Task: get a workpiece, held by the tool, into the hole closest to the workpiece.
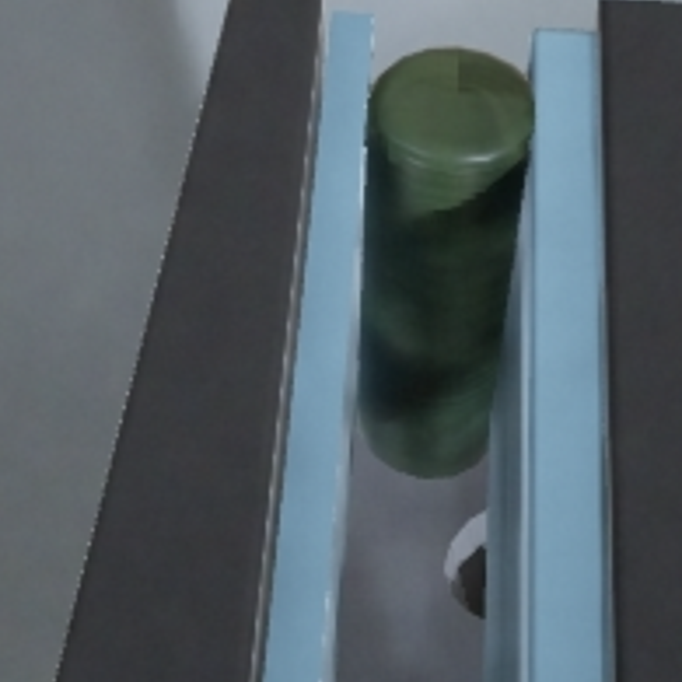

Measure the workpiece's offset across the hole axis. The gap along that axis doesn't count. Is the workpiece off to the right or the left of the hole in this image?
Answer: The left

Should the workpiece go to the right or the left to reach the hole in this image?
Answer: The right

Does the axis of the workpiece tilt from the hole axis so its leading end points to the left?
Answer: yes

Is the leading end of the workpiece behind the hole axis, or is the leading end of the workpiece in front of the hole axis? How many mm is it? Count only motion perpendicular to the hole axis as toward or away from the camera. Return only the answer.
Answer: 3.5 mm behind

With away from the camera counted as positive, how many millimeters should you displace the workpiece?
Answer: -3.5 mm

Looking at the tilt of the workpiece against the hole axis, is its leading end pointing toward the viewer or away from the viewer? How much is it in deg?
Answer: 22° away

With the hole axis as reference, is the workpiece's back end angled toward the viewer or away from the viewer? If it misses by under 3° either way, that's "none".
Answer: toward
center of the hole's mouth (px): (524,559)
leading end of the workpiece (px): (426,425)
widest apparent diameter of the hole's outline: 163 px
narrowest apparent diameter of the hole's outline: 124 px
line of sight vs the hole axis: 42°
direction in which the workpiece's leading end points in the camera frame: [-0.01, 0.59, 0.81]
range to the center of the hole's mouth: 12.9 cm
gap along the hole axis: 8.9 mm
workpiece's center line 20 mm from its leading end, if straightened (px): (352,155)
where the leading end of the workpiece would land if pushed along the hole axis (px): (455,531)
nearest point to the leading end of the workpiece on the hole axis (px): (497,452)
